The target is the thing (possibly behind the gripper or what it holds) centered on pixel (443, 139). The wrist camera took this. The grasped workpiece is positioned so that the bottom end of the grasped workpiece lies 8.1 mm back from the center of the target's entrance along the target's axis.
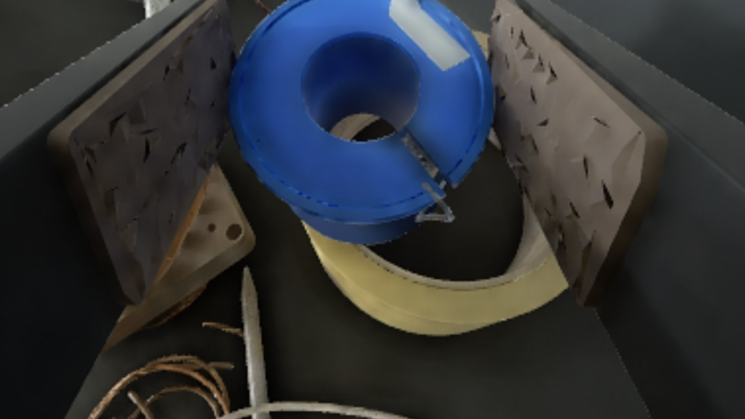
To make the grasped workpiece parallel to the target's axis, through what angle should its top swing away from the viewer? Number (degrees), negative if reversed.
+8
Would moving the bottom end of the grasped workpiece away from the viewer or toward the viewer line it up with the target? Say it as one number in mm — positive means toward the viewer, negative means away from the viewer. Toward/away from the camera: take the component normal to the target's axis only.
-12.2
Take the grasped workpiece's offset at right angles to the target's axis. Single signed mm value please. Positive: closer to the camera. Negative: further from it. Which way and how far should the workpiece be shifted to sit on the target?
-12.2
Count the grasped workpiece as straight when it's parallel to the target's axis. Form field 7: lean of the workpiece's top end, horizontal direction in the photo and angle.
Right, 2°
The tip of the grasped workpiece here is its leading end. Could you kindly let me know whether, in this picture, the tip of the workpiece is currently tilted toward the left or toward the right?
The tip is tilted toward the left.
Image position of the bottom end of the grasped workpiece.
[363, 150]
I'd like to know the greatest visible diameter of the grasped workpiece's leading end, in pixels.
174 px
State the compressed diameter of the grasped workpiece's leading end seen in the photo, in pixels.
170 px
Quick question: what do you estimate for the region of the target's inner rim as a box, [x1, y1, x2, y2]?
[315, 41, 577, 281]
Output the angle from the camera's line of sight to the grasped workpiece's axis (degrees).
16 deg
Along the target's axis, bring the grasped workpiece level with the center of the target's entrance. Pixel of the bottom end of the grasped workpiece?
[363, 161]
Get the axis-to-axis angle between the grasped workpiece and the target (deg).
8 deg
